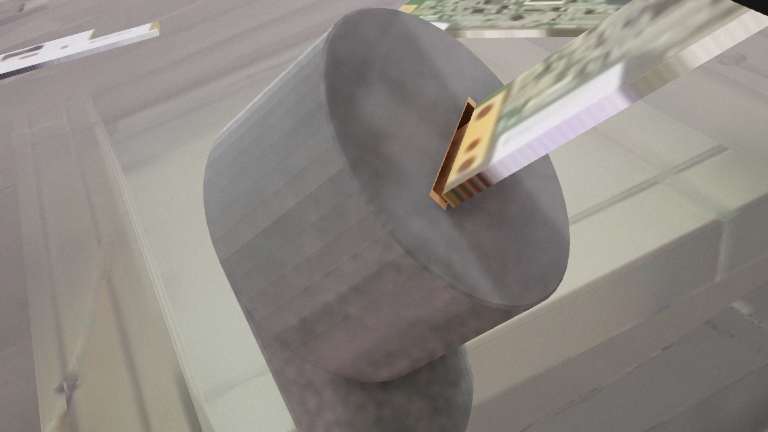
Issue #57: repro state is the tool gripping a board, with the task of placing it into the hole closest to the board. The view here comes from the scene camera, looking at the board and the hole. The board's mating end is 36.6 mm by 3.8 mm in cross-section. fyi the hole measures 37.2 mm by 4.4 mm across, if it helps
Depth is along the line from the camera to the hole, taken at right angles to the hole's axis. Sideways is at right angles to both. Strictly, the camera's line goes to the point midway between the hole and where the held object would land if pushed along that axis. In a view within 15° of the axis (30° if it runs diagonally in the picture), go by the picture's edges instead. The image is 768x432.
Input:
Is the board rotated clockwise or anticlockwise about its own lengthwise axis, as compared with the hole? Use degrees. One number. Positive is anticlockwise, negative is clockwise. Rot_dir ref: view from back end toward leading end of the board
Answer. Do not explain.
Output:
1
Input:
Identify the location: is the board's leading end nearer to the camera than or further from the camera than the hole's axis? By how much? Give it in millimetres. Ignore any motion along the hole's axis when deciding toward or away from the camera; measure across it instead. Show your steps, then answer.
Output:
Leading end at (464, 153), hole at (457, 149)
Gap along the axis ≈ 1.3 mm
Pushed straight in, it lands at (460, 156)
Its miss has a component of 1.9 px nearer to the camera
Scale that way ≈ 2.26 px/mm
Offset = 1.9 / 2.26 = 0.8 mm
Answer: 0.8 mm nearer
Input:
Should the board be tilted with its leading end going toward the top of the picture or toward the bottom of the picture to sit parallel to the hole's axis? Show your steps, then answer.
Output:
Leading end at (464, 153)
50 mm back along its center line: (654, 35)
If it were straight, that would be at (646, 24)
The difference has a component of 12.8 px toward the bottom of the picture
At about 5.14 px/mm, that's 12.8 / 5.14 = 2.5 mm
Its back end leans asin(2.5 / 50) = 3° that way, so its leading end points toward the top of the picture
Answer: Down
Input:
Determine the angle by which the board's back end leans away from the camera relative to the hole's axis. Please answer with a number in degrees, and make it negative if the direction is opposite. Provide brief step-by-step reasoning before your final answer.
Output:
If it were straight, the board would be seen about 59° from end-on
It's seen about 60° from end-on
Its back end leans 60 - 59 = 1° further from the camera, so its leading end points nearer to the camera
Answer: 1
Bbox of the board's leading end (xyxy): [441, 105, 484, 207]
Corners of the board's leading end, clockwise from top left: (474, 105), (484, 116), (453, 207), (441, 195)
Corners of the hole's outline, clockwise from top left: (467, 101), (480, 113), (446, 203), (432, 189)
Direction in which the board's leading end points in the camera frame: [-0.69, 0.42, 0.59]
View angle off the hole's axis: 59°
